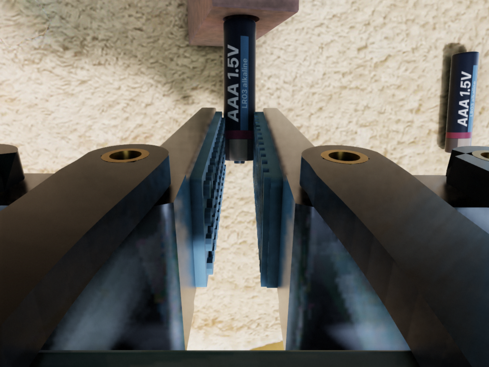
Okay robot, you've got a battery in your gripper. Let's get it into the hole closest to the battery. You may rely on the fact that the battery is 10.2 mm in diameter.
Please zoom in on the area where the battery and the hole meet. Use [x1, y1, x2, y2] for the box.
[170, 0, 320, 150]
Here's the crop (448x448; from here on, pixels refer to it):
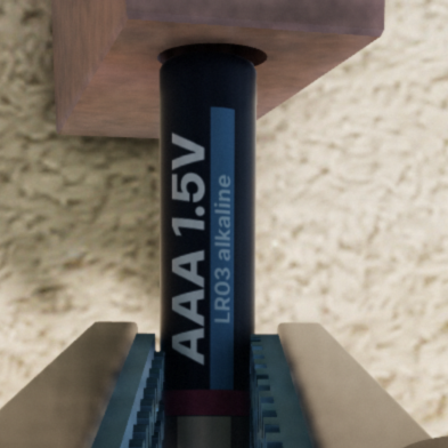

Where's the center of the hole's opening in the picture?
[212, 58]

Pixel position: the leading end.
[207, 65]

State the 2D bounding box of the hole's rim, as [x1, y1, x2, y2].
[157, 43, 266, 71]

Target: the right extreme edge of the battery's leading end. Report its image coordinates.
[256, 65]

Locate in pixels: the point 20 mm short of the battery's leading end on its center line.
[207, 260]

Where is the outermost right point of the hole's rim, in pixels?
[267, 57]

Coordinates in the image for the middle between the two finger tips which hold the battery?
[207, 437]

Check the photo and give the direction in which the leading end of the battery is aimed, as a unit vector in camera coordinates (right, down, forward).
[0.00, -1.00, -0.10]

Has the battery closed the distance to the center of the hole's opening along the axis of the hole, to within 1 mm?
yes

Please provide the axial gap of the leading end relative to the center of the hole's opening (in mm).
0.8

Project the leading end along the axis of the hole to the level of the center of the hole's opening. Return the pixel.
[207, 57]

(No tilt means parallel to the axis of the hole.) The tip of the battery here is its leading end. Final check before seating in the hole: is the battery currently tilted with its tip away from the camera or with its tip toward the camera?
It is tilted with its tip 6° away from the camera.

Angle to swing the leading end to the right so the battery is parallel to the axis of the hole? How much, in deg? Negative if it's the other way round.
-1

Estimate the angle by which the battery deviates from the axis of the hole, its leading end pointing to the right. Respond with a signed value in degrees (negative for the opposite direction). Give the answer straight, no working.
1

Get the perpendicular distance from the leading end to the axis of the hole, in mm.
0.5
